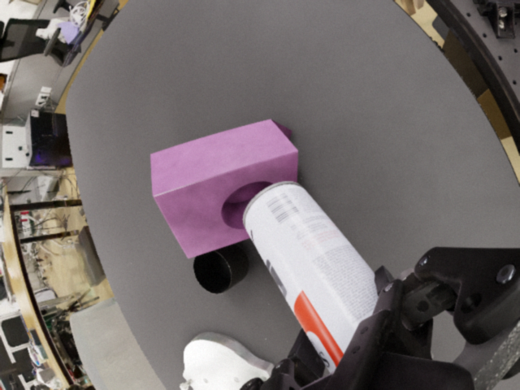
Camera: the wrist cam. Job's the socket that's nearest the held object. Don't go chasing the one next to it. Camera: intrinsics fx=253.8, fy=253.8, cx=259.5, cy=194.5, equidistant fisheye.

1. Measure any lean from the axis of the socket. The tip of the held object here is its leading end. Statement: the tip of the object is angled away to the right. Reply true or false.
false
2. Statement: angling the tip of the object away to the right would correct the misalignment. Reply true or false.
true
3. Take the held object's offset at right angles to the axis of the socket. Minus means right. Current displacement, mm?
-14.4 mm
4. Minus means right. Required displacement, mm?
14.4 mm
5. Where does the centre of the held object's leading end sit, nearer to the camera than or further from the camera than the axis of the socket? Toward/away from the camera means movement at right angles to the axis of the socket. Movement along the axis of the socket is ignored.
Nearer
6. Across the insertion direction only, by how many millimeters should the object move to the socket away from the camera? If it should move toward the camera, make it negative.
+9.0 mm
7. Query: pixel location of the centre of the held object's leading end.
x=274, y=208
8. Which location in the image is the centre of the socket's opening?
x=253, y=207
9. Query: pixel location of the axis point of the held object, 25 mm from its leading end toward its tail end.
x=291, y=232
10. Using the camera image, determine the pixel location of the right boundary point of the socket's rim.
x=282, y=191
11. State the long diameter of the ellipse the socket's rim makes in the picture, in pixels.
66
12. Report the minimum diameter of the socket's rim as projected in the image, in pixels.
42
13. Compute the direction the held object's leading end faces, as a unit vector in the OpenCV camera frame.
[-0.42, -0.63, 0.65]
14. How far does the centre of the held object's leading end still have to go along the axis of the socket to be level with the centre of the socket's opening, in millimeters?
18.6 mm
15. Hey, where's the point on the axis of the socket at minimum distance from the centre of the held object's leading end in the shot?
x=261, y=223
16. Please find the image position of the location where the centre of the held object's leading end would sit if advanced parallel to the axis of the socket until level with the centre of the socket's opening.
x=265, y=192
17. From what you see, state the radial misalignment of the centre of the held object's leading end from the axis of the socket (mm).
17.0
